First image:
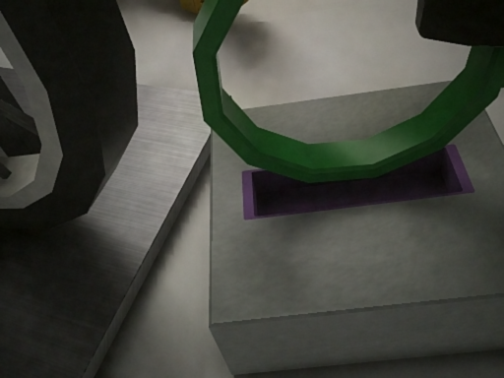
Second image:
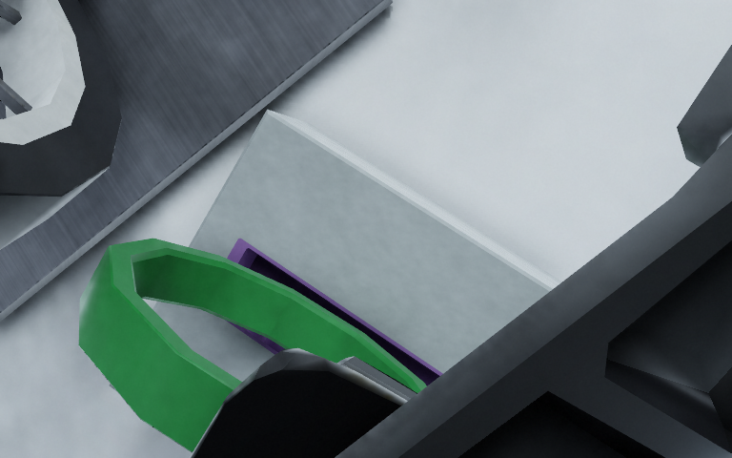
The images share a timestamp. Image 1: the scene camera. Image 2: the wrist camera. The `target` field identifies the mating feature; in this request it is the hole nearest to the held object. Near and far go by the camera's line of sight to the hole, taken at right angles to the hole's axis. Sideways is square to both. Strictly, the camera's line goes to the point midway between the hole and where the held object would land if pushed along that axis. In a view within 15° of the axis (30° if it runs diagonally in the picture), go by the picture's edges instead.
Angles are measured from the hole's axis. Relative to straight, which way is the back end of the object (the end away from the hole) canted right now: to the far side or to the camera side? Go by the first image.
Far side

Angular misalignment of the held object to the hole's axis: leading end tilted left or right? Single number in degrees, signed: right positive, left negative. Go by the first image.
-5

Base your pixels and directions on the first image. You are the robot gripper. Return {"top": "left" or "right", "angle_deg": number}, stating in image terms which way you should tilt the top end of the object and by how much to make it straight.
{"top": "left", "angle_deg": 5}

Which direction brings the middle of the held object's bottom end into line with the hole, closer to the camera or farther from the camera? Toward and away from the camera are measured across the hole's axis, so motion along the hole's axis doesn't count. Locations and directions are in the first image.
Closer

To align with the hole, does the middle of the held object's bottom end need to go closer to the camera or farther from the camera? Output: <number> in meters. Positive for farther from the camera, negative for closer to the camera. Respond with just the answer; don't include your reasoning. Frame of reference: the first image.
-0.0016

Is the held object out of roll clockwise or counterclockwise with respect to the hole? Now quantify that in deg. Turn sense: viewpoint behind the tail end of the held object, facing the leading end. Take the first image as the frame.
1° counterclockwise

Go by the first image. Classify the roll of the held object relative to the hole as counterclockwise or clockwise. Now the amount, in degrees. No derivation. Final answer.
1° counterclockwise

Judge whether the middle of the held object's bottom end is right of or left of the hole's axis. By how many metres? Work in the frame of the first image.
0.0040 m left

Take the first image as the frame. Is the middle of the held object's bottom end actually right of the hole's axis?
No

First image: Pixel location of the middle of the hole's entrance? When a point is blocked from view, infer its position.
[351, 181]

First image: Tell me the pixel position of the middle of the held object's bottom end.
[338, 165]

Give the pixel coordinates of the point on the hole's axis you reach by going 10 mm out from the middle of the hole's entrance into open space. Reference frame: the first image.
[352, 158]

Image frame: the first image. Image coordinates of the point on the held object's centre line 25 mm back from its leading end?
[345, 99]

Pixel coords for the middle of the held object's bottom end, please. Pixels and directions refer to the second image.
[316, 332]

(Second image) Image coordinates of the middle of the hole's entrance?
[330, 345]

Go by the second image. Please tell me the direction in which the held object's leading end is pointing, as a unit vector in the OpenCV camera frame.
[0.15, -0.06, 0.99]

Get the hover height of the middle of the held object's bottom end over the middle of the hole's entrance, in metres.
0.0052

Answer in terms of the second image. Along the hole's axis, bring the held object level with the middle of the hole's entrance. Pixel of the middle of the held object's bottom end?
[322, 329]

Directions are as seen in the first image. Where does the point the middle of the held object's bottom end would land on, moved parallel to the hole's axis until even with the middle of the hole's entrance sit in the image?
[338, 177]
